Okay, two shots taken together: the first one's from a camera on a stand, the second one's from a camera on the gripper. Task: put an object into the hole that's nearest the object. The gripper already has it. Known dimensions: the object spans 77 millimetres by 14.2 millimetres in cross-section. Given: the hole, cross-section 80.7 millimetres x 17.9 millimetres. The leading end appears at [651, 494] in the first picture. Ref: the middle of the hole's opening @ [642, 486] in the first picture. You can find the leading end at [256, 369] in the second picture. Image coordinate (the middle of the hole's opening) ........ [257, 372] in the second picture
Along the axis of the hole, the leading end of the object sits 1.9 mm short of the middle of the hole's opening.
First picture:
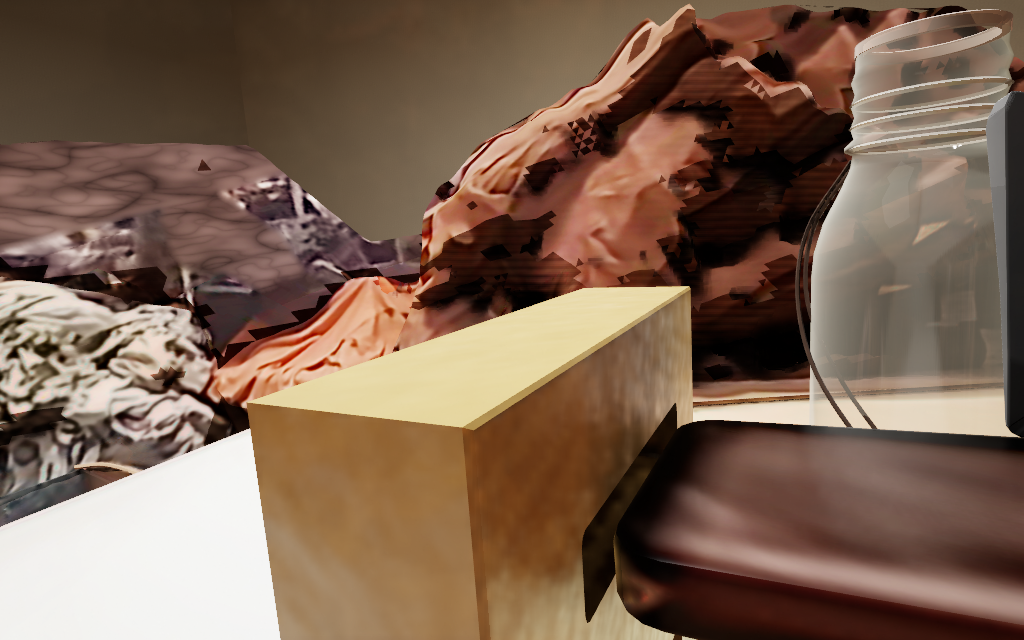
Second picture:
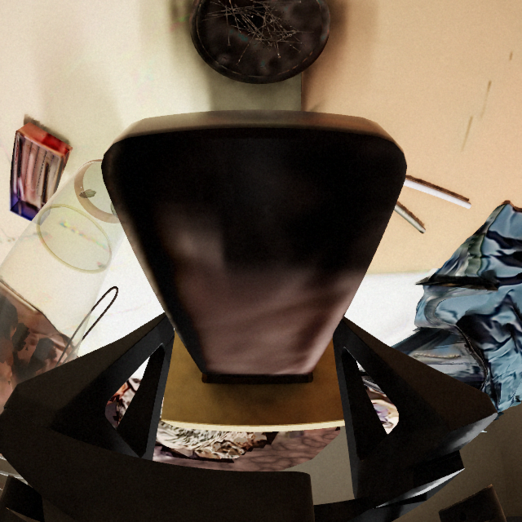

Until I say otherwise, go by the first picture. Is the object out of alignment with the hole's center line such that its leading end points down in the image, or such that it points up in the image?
down
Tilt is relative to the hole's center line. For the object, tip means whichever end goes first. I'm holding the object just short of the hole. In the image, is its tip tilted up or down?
Down
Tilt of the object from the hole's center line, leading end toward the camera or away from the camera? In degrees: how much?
away, 1°
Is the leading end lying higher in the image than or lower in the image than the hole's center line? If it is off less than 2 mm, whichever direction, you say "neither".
neither
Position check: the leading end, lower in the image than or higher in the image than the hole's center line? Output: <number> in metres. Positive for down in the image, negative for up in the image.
0.0015
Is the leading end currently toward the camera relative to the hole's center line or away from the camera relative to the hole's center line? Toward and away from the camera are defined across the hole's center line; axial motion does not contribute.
away
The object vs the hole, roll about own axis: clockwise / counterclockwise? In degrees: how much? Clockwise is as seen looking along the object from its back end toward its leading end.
0°
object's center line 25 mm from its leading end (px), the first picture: [766, 508]
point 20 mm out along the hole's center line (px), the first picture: [732, 499]
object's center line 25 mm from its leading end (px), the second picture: [256, 357]
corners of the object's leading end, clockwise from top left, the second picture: [212, 359], [301, 360], [302, 377], [210, 377]
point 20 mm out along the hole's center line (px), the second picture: [257, 363]
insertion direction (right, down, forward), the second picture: [-0.01, 0.68, 0.73]
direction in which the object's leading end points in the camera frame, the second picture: [-0.01, 0.66, 0.75]
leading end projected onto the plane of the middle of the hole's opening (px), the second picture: [256, 370]
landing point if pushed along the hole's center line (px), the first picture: [643, 492]
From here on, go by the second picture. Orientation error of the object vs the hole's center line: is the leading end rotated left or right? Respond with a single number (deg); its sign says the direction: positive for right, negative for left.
0
